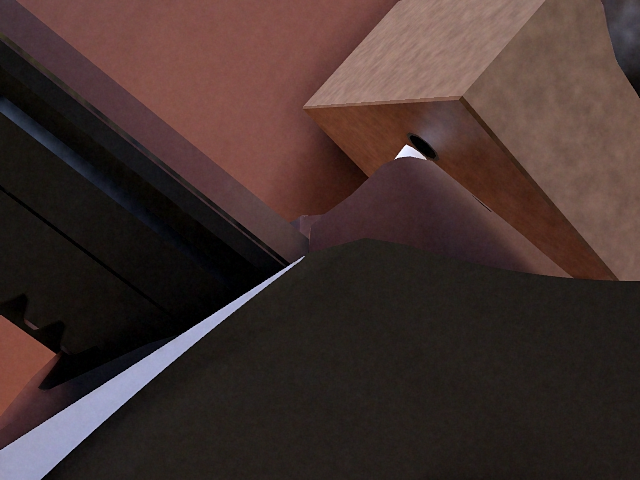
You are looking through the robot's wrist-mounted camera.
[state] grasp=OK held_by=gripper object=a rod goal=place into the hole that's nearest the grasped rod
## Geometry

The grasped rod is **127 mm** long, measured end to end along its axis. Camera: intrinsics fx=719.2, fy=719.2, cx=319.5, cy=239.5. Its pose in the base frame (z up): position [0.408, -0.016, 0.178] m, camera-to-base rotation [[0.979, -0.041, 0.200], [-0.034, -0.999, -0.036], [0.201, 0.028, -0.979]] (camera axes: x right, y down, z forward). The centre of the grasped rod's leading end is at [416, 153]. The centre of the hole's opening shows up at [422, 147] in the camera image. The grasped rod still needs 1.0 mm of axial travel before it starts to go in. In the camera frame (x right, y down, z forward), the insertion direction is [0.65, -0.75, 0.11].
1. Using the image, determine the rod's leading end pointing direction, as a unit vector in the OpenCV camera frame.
[0.61, -0.79, 0.02]

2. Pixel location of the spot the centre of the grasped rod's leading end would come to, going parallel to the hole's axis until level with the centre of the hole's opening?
[420, 149]

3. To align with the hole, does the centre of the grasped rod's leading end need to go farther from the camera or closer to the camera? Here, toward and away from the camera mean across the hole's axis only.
closer

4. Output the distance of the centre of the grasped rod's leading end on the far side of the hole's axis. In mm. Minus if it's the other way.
2.4

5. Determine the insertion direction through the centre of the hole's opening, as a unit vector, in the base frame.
[0.69, 0.72, 0.00]

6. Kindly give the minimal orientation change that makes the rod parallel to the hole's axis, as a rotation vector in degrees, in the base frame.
[-3, 3, -5]

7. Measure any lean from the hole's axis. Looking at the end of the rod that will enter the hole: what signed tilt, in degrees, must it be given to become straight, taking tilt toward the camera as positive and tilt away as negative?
-5°

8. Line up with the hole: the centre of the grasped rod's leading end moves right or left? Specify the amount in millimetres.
0.1 mm right

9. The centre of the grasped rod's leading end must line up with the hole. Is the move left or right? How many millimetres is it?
0.1 mm right

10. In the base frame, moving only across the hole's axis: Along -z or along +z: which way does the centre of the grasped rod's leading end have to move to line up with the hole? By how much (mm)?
2.4 mm +z

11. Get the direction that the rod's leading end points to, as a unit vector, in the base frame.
[0.63, 0.77, 0.08]
